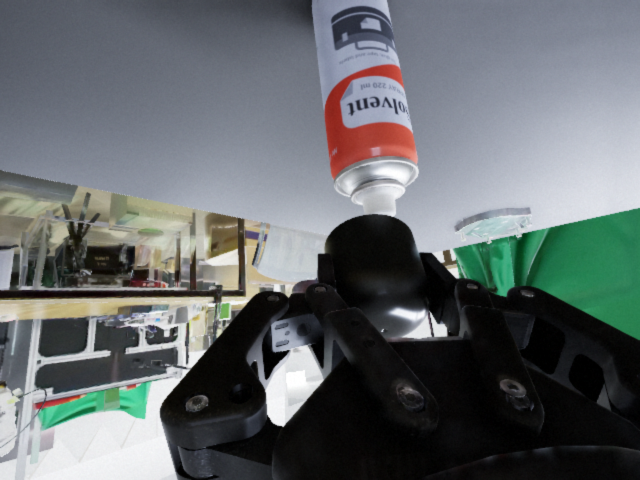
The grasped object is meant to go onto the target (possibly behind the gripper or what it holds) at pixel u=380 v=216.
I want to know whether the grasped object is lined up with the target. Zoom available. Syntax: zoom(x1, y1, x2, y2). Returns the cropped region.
zoom(290, 170, 470, 350)
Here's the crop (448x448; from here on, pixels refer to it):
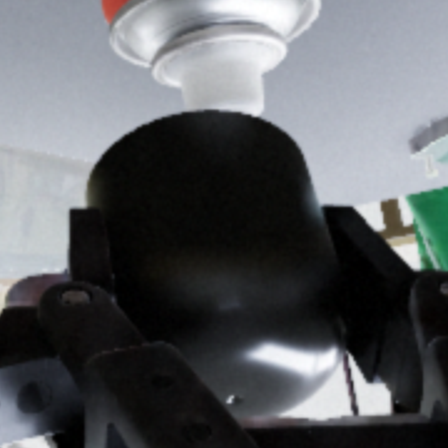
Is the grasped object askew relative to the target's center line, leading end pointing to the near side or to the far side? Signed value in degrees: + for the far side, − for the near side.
30
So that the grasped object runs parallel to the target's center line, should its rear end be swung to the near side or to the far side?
Far side
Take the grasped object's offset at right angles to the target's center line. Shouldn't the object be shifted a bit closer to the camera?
Yes
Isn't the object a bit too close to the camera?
No
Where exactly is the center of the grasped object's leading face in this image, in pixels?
(195, 192)
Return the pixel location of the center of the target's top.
(226, 116)
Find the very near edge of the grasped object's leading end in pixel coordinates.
(177, 112)
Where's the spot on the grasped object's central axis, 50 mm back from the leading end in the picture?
(231, 384)
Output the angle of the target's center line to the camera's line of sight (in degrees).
73°
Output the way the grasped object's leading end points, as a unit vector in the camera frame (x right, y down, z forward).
[-0.03, -0.71, 0.70]
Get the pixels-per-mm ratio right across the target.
4.3
